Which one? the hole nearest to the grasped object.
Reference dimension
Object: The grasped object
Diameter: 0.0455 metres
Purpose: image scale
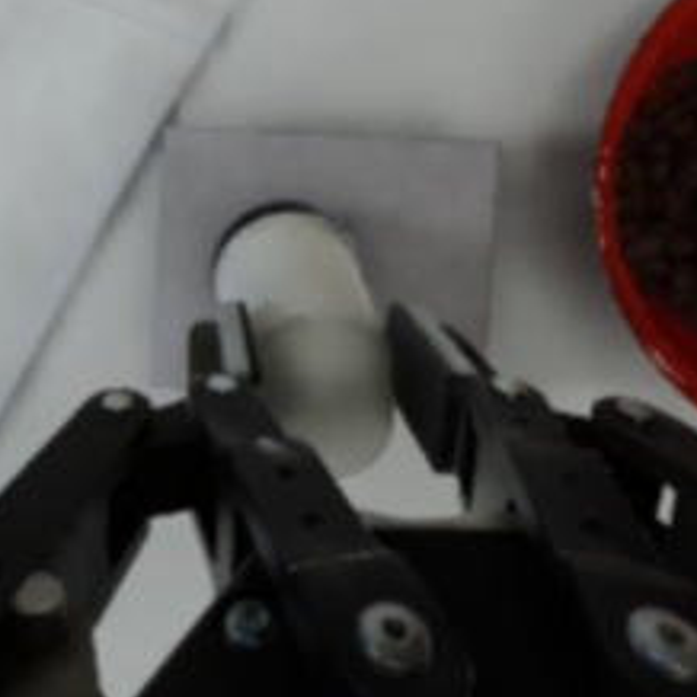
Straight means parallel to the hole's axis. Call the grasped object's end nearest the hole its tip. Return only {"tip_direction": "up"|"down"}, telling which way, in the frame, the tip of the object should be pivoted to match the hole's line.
{"tip_direction": "down"}
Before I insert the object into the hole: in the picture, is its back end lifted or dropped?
Dropped
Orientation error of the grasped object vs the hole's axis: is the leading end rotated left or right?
Left
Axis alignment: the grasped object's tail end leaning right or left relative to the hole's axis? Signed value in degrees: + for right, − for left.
+5
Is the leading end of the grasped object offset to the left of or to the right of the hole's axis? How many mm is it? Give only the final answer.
Left, 0.4 mm
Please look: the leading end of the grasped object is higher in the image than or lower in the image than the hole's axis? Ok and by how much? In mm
Higher, 0.3 mm
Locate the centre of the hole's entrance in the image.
[286, 276]
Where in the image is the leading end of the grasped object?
[287, 279]
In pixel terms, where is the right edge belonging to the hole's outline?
[364, 277]
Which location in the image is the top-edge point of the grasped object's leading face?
[291, 212]
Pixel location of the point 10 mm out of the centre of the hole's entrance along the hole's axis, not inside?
[288, 280]
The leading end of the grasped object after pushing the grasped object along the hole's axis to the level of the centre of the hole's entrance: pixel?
[285, 275]
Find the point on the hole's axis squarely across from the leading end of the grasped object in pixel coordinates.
[288, 280]
